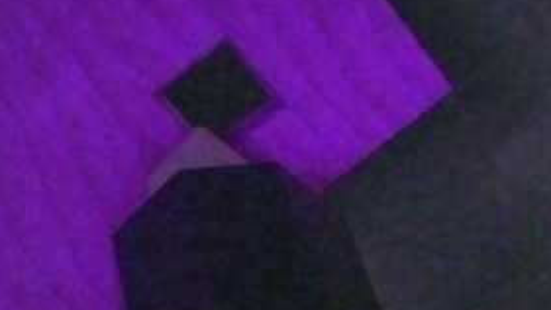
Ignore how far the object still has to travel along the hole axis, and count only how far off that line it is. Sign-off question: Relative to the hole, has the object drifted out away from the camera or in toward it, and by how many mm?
Out away from the camera, 5.3 mm
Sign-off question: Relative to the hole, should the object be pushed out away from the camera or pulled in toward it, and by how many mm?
In toward the camera, 5.3 mm
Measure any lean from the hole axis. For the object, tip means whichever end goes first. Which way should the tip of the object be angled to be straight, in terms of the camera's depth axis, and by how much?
Away from the camera, 11°
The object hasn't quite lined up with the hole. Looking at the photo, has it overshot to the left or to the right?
It has overshot to the left.
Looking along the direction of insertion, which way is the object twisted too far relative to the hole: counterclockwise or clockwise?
counterclockwise
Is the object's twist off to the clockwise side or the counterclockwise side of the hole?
counterclockwise
